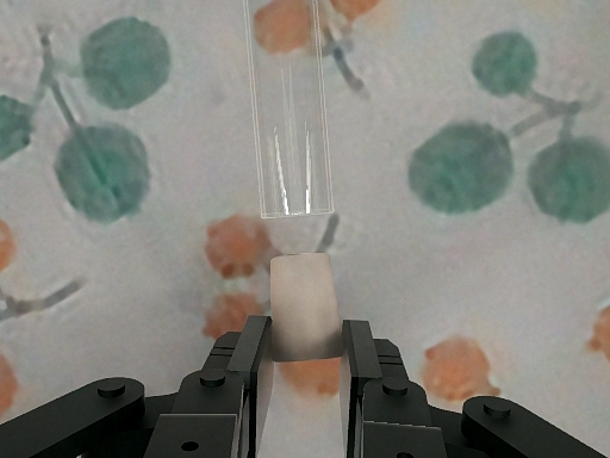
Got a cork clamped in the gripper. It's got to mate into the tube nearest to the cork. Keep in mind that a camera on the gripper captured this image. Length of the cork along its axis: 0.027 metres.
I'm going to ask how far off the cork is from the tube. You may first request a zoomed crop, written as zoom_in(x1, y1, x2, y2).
zoom_in(170, 200, 380, 410)
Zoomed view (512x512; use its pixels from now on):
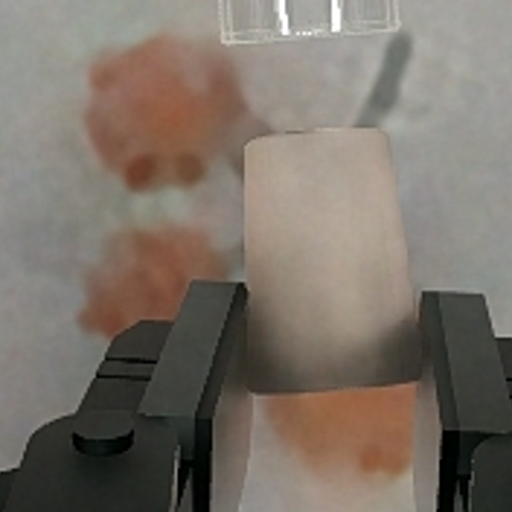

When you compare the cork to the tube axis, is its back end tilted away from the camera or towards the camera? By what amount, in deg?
Towards, 11°

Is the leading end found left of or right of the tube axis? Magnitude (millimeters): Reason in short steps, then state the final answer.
Leading end at (316, 137), tube at (310, 37)
Gap along the axis ≈ 11.1 mm
Pushed straight in, it lands at (308, 37)
Its miss has a component of 2.0 px left
Scale that way ≈ 9.11 px/mm
Offset = 2.0 / 9.11 = 0.2 mm
Answer: Left, 0.2 mm
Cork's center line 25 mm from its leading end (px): (334, 367)
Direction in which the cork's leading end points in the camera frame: [-0.08, -0.98, 0.16]
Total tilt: 11°
